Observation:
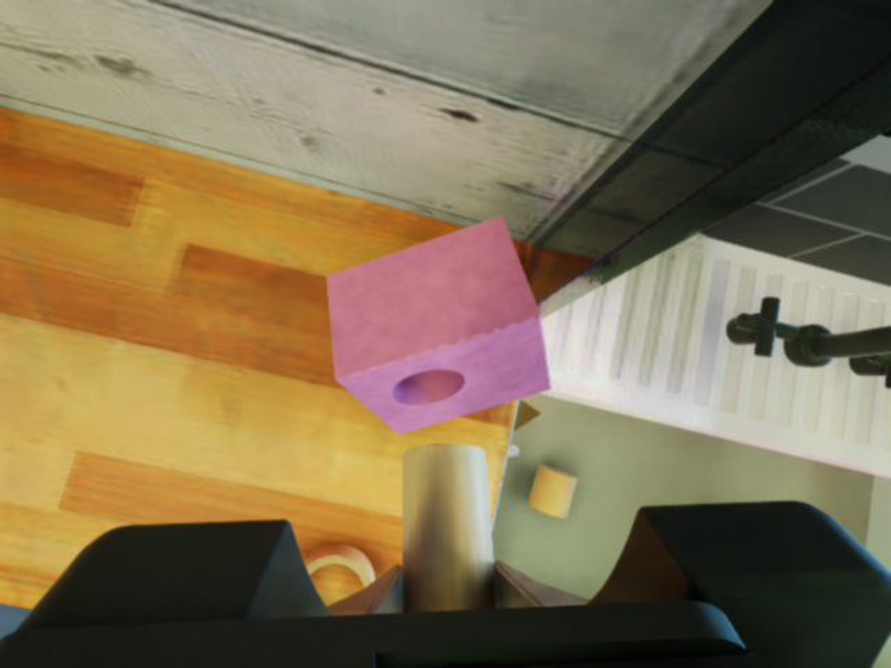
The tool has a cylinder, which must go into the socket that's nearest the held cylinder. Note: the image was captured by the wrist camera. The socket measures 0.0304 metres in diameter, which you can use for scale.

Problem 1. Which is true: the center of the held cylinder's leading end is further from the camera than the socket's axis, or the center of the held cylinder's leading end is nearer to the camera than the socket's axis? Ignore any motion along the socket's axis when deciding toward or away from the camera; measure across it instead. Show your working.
Leading end at x=444, y=452, socket at x=428, y=388
Gap along the axis ≈ 31.2 mm
Pushed straight in, it lands at x=427, y=374
Its miss has a component of 13.4 px nearer to the camera
Scale that way ≈ 1.13 px/mm
Offset = 13.4 / 1.13 = 11.9 mm
Final answer: Nearer
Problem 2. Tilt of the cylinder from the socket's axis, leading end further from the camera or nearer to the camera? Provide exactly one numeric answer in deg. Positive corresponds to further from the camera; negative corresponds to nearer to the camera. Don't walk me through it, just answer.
-6
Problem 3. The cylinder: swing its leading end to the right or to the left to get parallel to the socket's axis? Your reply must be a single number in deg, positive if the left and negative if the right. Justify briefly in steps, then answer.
Leading end at x=444, y=452
30 mm back along its center line: x=447, y=546
If it were straight, that would be at x=462, y=543
The difference has a component of 16.0 px to the left
At about 3.14 px/mm, that's 16.0 / 3.14 = 5.1 mm
Its tail end leans asin(5.1 / 30) = 10° that way, so its leading end points to the right
Final answer: 10
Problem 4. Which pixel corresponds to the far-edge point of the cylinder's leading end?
x=446, y=459
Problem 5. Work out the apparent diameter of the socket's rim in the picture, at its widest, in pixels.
74 px
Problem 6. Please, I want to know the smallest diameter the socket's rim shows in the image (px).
32 px
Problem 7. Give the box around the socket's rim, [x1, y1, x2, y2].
[391, 369, 464, 404]
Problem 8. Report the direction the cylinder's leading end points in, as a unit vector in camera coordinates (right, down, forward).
[-0.04, -0.90, 0.44]
